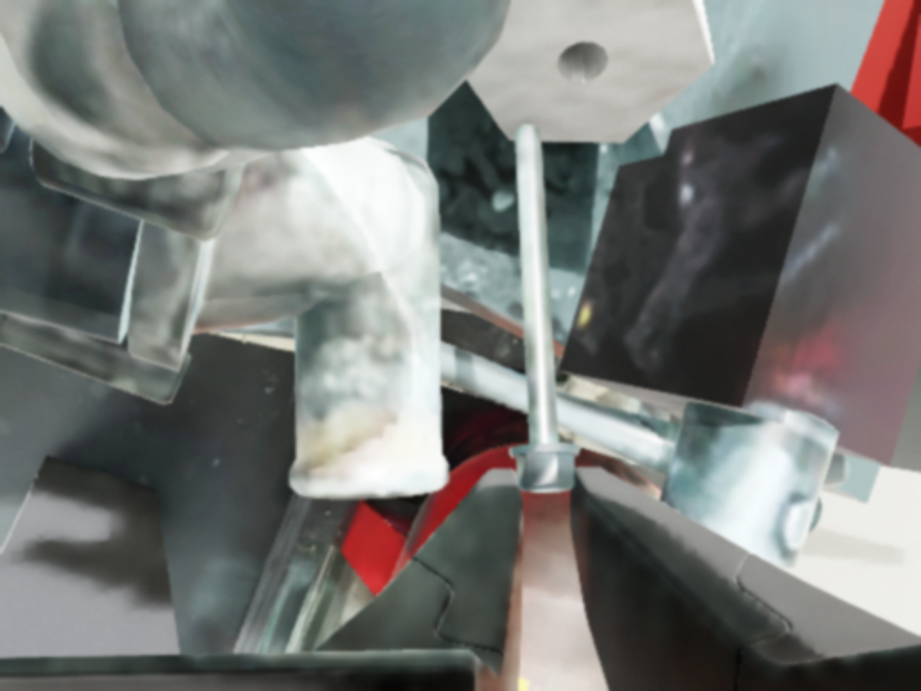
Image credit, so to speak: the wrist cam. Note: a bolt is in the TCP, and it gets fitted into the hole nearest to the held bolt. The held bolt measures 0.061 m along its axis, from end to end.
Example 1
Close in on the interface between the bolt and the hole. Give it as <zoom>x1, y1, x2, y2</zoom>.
<zoom>380, 0, 720, 340</zoom>
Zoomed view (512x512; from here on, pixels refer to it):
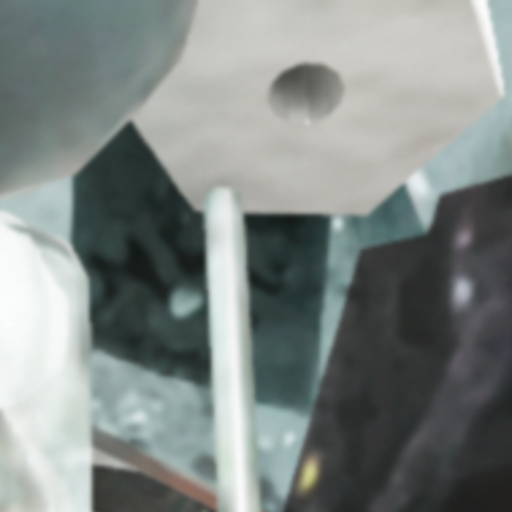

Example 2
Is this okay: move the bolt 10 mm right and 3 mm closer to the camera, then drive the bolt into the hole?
No. Swing the bolt's back end 10° closer to the camera, pivoting on its leading end. Then make that move, and push it straight in.
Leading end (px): x=223, y=195
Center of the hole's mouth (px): x=305, y=94
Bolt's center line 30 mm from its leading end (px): x=236, y=443
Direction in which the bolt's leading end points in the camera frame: [-0.02, -0.96, 0.28]
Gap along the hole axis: 11 mm
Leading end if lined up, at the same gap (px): x=311, y=164
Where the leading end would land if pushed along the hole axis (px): x=220, y=126
